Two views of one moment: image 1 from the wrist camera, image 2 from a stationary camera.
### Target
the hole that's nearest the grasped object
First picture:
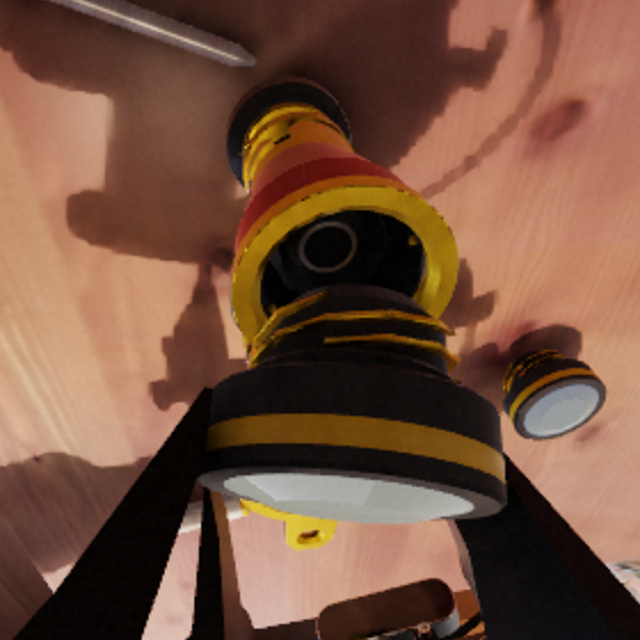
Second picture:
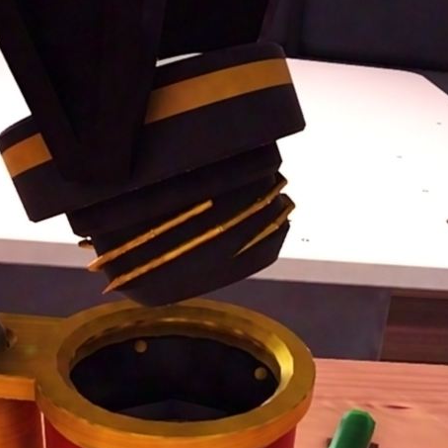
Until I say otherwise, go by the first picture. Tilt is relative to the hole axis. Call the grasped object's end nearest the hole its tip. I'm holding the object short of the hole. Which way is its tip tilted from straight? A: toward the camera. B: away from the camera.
A
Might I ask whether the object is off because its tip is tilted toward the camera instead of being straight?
Yes
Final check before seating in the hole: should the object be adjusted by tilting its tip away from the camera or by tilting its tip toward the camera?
It should be adjusted by tilting its tip 18° away from the camera.
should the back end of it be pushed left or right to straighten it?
right
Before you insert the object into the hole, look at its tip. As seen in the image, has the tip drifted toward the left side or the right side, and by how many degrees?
The right side, 22 degrees
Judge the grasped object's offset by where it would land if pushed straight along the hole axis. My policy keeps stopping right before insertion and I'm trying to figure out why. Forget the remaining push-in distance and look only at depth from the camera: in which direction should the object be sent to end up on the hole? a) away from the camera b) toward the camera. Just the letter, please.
a
